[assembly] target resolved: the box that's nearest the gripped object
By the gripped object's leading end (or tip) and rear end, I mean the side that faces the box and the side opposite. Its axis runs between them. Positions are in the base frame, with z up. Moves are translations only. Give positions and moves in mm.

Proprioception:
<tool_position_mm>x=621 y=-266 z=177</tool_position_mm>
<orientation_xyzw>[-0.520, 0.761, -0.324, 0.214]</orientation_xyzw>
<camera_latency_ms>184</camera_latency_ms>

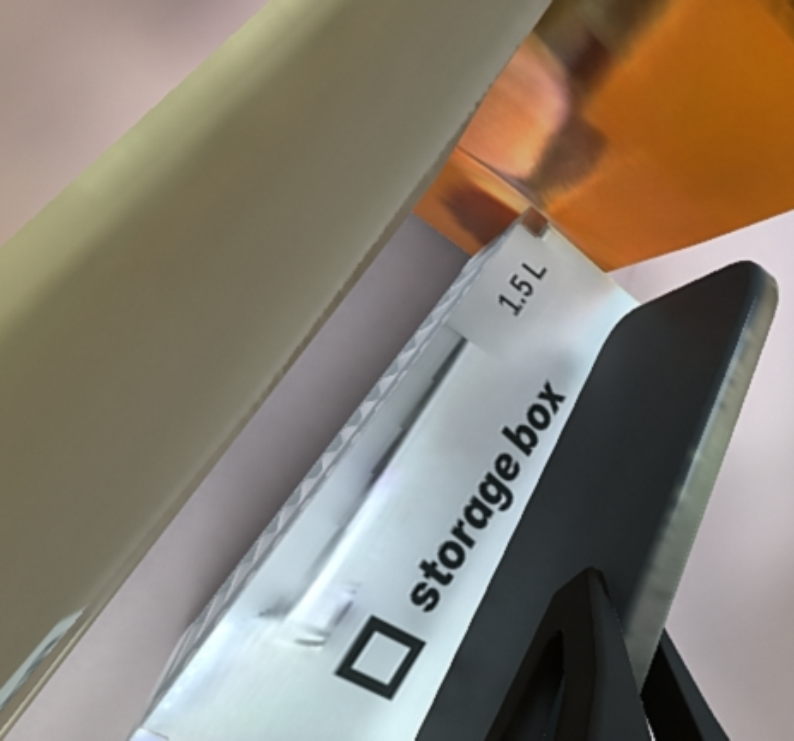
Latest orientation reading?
[-0.520, 0.761, -0.324, 0.214]

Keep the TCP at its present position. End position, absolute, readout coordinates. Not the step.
x=621 y=-266 z=177
